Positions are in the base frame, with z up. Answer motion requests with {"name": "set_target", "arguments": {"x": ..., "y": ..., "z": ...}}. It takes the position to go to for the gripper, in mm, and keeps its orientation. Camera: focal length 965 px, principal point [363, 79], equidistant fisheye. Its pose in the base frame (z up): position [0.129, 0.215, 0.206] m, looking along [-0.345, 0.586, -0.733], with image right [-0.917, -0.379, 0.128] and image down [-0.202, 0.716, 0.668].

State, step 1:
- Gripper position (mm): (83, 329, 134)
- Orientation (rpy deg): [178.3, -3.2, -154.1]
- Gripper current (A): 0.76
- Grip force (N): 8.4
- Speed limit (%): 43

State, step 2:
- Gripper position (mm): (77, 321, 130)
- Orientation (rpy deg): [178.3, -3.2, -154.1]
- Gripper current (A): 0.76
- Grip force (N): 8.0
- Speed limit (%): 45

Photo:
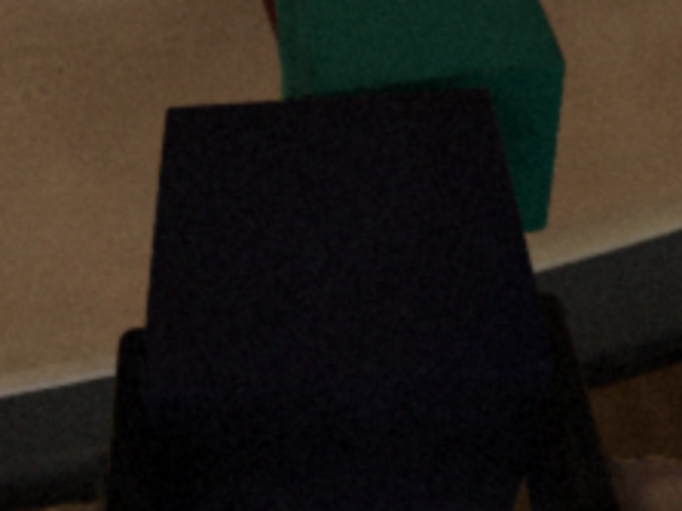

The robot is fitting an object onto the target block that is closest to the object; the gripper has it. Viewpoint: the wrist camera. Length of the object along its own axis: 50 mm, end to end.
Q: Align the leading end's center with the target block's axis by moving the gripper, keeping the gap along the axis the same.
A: {"name": "set_target", "arguments": {"x": 61, "y": 314, "z": 130}}
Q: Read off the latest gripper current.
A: 0.76 A
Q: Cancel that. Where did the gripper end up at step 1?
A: (83, 329, 134)
